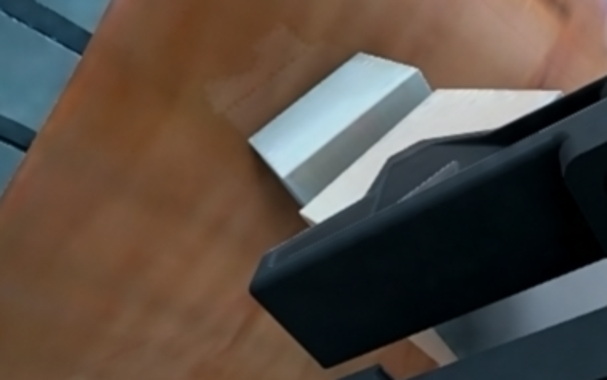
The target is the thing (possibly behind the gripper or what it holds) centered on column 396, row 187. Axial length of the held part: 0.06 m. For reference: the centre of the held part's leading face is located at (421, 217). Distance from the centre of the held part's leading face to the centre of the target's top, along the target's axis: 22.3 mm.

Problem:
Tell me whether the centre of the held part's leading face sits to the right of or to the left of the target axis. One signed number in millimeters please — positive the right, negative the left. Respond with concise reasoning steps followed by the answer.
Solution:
Leading end at (421, 217), target at (396, 187)
Gap along the axis ≈ 22.3 mm
Pushed straight on, it lands at (394, 198)
Its miss has a component of 2.2 px to the left
Scale that way ≈ 2.6 px/mm
Offset = 2.2 / 2.6 = 0.8 mm
Answer: -0.8
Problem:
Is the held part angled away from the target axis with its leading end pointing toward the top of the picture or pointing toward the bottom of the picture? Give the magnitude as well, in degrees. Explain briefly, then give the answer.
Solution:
Leading end at (421, 217)
10 mm back along its center line: (435, 223)
If it were straight, that would be at (434, 228)
The difference has a component of 4.0 px toward the top of the picture
At about 2.96 px/mm, that's 4.0 / 2.96 = 1.4 mm
Its rear end leans asin(1.4 / 10) = 8° that way, so its leading end points toward the bottom of the picture
Answer: 8 degrees down
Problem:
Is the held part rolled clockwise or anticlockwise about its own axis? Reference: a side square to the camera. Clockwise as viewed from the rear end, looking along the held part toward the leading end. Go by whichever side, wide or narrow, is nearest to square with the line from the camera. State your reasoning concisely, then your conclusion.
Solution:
Across its leading end, its midline runs from (355, 279) to (482, 159)
Square to the camera, that would run from (387, 300) to (455, 134)
So it's rolled about 28° clockwise
Answer: clockwise
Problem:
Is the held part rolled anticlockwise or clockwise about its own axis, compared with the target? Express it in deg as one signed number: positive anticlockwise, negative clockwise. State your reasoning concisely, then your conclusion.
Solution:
Across its leading end, its midline runs from (355, 279) to (482, 159)
Matched to the target, that would run from (355, 278) to (483, 160)
So it's rolled about 1° anticlockwise
Answer: 1
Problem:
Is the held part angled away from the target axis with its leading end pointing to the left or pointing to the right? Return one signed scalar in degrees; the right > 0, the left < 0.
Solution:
-2
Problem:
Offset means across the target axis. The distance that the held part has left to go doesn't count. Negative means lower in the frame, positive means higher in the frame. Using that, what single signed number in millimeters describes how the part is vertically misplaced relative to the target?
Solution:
-3.8 mm
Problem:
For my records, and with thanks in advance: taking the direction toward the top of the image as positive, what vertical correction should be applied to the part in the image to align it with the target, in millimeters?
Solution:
+3.8 mm
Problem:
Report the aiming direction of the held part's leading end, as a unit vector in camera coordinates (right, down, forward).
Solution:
[-0.44, -0.23, 0.87]
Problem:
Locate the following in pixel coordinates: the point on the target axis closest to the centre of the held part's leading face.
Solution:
(423, 206)
